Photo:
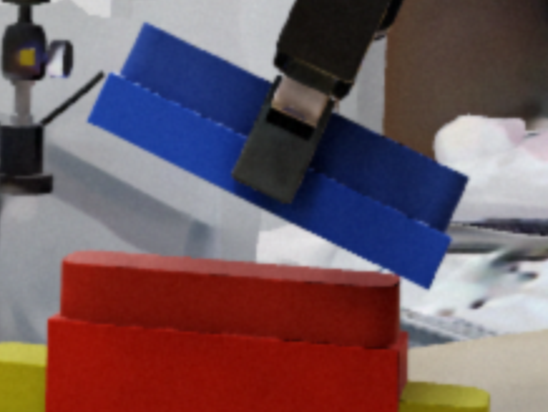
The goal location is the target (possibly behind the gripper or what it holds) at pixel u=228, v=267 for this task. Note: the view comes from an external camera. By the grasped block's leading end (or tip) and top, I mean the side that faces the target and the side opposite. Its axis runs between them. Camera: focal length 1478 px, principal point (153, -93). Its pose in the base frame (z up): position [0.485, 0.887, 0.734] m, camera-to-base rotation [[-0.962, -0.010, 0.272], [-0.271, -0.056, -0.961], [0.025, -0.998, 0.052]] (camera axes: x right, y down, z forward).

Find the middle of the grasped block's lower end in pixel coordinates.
(256, 201)
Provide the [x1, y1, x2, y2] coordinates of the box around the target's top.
[65, 250, 400, 286]
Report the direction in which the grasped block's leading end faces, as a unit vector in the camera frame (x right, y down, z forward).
[-0.43, 0.90, -0.07]
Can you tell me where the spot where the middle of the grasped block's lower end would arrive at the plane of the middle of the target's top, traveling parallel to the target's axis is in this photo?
(254, 282)
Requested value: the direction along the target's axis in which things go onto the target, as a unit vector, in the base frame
[0.00, 0.00, -1.00]
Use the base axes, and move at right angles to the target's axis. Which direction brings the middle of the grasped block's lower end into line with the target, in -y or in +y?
-y
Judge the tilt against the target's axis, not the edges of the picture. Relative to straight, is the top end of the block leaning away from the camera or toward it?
It leans 3 degrees away from the camera.
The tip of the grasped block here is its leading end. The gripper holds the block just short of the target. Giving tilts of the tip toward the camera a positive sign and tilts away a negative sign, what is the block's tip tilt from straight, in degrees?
+3°
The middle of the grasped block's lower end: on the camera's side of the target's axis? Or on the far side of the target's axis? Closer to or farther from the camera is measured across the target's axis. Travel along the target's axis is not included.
Camera's side
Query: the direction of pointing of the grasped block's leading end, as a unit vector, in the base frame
[0.39, 0.13, -0.91]
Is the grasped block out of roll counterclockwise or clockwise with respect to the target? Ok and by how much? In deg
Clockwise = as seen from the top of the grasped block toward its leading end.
8° counterclockwise
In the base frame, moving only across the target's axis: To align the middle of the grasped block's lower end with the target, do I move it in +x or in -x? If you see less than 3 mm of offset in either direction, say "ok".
+x
